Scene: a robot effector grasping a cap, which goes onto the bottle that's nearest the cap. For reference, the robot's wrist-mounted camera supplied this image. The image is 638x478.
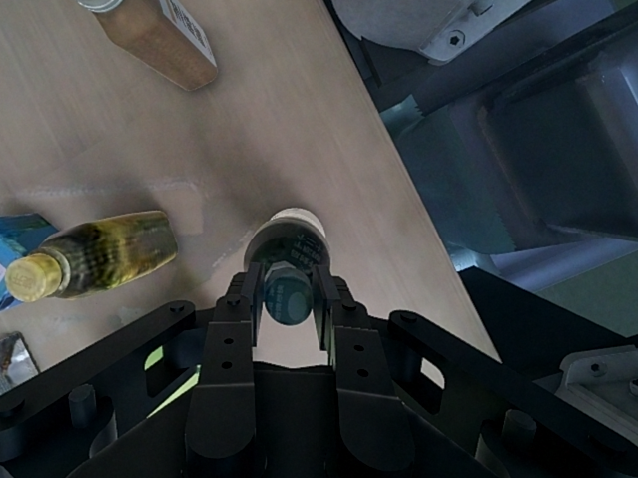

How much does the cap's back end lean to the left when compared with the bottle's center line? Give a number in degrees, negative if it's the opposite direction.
-6
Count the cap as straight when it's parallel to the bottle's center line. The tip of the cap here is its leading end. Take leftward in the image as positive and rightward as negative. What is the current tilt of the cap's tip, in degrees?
6°
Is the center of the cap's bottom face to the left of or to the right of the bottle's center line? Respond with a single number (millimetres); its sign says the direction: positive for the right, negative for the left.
+5
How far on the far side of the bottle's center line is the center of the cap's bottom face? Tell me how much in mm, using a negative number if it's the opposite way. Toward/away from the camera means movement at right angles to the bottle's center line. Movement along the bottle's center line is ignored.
-6
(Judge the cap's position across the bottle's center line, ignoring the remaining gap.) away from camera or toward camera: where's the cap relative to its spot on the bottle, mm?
toward camera, 6 mm
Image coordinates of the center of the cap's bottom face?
(287, 290)
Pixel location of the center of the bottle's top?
(280, 282)
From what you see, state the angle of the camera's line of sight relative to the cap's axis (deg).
20
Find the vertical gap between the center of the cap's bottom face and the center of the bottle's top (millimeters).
28
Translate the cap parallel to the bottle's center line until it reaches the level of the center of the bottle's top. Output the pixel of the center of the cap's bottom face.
(290, 275)
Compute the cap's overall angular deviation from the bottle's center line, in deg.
6
